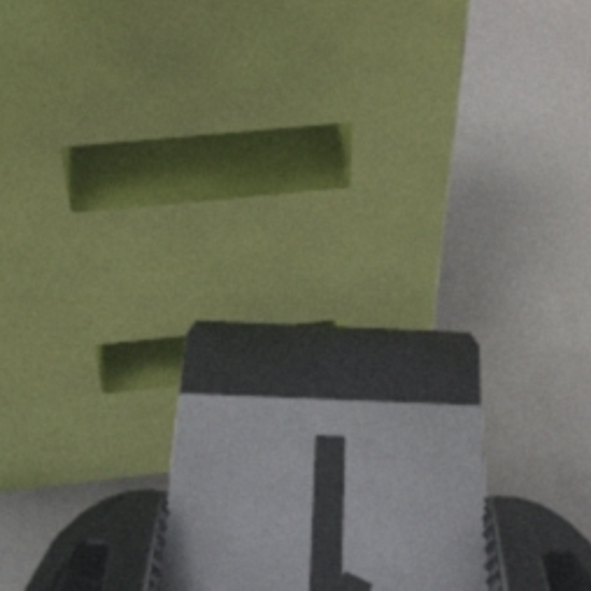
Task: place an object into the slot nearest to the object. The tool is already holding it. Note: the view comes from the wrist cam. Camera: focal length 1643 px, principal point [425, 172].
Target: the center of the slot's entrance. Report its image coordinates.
[210, 168]
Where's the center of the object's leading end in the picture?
[332, 348]
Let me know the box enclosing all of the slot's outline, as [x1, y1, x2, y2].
[60, 122, 352, 213]
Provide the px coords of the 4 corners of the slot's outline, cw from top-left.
[60, 147], [352, 122], [350, 187], [71, 213]
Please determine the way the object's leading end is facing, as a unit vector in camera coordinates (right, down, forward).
[-0.02, -0.69, 0.72]
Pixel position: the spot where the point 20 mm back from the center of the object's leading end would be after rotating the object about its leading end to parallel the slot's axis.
[363, 547]
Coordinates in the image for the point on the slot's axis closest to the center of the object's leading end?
[231, 360]
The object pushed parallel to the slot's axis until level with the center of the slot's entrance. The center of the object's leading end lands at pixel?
[302, 158]
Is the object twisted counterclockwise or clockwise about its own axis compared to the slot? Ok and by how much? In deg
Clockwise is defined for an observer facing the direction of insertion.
Clockwise, 2 degrees
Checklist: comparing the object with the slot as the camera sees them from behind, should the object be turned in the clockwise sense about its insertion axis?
No
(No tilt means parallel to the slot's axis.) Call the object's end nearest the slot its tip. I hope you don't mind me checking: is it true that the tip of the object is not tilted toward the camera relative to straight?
Yes
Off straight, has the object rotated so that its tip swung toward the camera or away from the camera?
Away from the camera
